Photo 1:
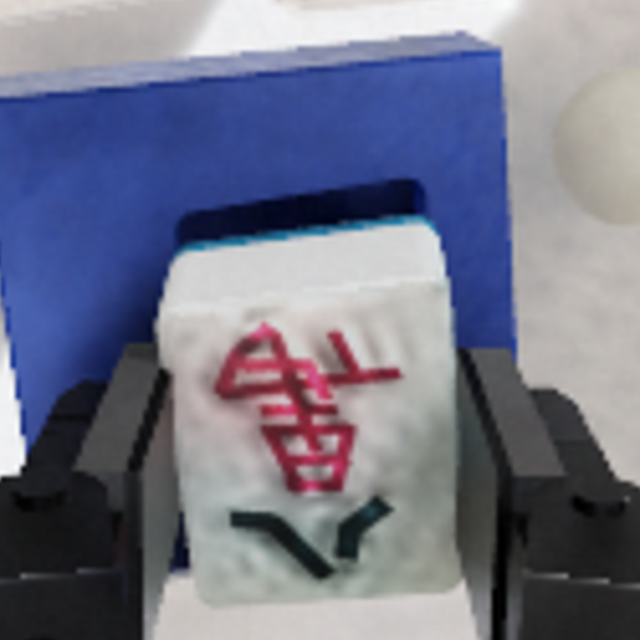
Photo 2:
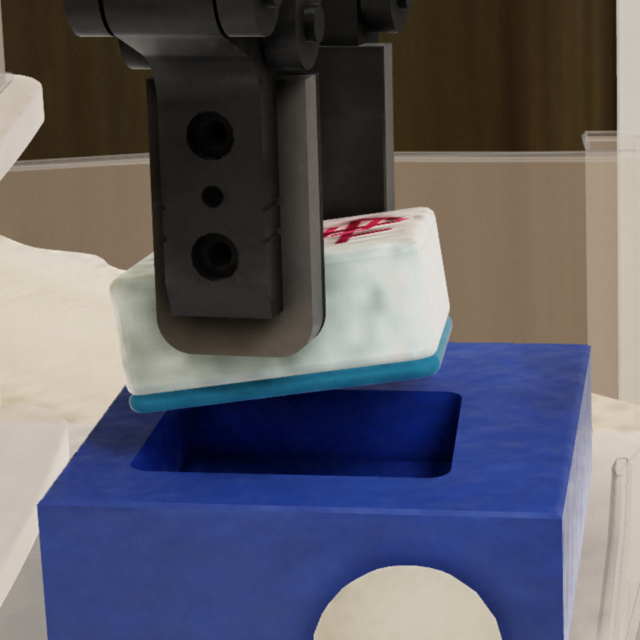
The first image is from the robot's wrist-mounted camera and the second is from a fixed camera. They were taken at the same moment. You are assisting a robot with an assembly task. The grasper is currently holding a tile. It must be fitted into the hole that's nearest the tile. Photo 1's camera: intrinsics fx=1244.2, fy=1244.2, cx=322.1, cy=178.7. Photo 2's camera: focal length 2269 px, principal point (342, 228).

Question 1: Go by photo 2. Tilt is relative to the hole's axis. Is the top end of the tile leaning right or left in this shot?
Left.
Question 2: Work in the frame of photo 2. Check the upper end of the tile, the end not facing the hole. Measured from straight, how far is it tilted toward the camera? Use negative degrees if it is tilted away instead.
-8°
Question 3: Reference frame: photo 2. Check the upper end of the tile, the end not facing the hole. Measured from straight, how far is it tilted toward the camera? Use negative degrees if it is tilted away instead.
-8°
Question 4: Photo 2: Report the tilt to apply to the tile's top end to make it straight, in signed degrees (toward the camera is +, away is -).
+8°
